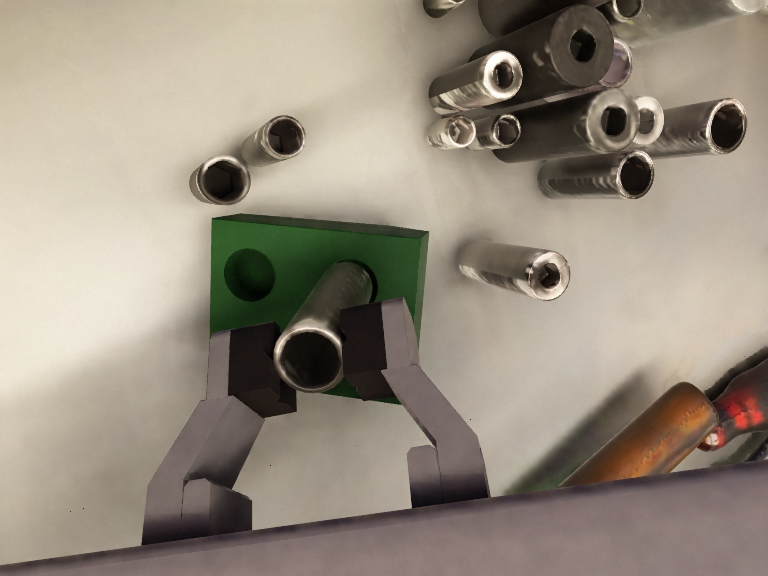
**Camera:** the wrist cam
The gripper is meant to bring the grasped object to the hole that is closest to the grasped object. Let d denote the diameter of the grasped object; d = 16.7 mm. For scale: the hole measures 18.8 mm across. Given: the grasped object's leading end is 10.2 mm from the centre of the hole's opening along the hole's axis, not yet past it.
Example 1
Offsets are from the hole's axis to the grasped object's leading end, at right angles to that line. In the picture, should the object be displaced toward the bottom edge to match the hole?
Yes

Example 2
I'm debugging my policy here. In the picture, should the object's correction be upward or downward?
Downward

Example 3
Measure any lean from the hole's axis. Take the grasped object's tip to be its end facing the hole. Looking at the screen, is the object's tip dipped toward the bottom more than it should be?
No

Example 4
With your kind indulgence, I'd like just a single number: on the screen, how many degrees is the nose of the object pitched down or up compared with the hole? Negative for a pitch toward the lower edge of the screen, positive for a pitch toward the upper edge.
+4°

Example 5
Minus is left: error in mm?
1.2 mm

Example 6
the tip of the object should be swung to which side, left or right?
right
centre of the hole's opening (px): [350, 286]
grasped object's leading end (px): [346, 286]
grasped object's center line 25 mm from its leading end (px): [335, 309]
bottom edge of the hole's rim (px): [350, 313]
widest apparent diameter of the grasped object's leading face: 52 px
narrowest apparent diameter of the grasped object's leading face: 50 px
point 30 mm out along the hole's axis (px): [325, 305]
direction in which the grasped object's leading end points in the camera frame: [0.07, -0.26, 0.96]
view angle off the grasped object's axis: 17°
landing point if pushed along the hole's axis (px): [354, 281]
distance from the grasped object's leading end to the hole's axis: 2.2 mm
